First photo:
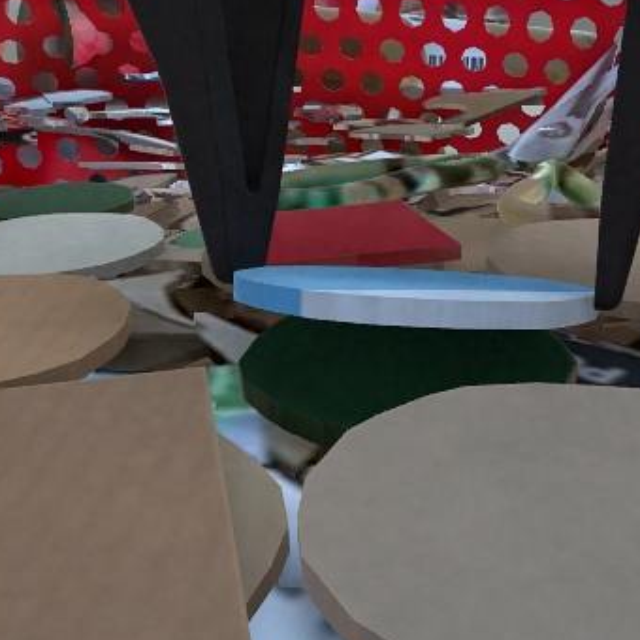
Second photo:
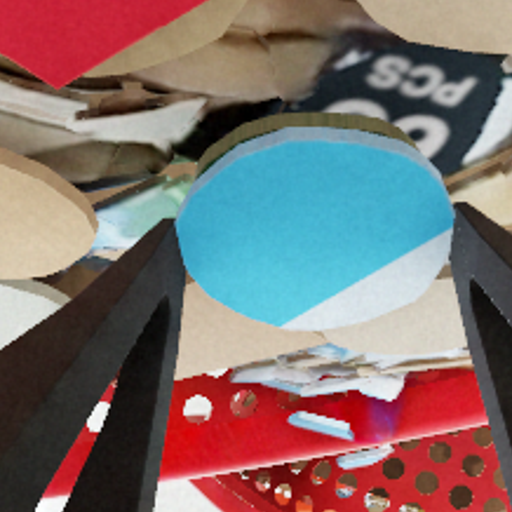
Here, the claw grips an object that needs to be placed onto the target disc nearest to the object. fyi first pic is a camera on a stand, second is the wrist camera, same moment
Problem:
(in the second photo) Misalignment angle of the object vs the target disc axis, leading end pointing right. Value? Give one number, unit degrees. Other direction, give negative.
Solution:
0
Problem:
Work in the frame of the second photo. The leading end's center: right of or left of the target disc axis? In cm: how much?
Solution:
0.01 cm right
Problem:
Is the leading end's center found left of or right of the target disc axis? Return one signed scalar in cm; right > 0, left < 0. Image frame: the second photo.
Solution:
0.01
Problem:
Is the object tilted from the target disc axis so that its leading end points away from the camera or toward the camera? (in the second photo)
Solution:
away
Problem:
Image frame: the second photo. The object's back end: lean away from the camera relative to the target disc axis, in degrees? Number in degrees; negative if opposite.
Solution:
-15
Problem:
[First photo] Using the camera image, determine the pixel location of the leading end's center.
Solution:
(410, 303)
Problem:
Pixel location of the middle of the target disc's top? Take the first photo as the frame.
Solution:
(408, 352)
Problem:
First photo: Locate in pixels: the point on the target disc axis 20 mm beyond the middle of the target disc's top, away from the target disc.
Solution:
(409, 231)
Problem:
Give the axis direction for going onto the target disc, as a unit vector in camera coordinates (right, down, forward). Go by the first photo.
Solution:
[0.02, 0.94, 0.35]
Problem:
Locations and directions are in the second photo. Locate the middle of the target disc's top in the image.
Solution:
(313, 200)
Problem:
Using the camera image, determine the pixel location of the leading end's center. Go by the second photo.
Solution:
(315, 231)
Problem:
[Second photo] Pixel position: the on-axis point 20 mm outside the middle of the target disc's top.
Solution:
(319, 289)
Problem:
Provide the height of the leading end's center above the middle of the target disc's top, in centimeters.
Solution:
0.81
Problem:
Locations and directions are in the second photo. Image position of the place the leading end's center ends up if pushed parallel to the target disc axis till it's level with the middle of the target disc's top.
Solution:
(313, 198)
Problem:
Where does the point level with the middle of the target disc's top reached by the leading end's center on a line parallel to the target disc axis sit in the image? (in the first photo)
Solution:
(409, 350)
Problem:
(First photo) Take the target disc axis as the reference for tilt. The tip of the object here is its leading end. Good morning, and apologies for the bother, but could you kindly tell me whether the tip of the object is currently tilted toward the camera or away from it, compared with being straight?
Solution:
Toward
